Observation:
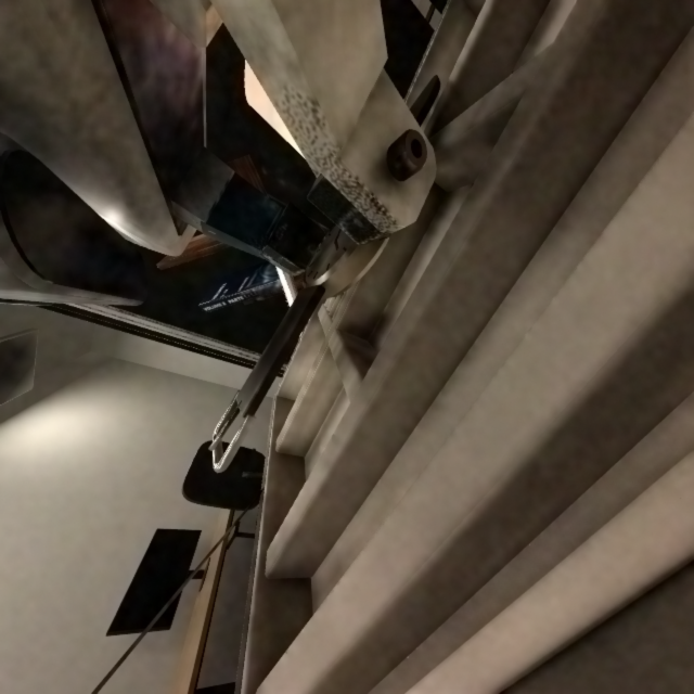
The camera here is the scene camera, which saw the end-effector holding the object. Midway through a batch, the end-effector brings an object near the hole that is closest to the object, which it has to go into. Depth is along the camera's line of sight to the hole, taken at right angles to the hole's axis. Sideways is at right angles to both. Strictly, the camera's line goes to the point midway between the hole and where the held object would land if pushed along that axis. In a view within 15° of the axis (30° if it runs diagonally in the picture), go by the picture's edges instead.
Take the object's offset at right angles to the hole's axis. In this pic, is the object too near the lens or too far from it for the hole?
Too far
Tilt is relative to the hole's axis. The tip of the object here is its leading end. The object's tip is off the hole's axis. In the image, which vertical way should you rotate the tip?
Up
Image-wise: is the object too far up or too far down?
Too far down
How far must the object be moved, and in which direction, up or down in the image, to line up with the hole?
6 mm up
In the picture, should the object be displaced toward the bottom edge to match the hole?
No
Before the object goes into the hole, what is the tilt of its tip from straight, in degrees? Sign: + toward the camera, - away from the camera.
-5.4°
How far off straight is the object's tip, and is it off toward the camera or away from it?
5.4°, away from the camera
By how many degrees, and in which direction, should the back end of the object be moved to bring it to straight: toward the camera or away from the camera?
5.4°, away from the camera
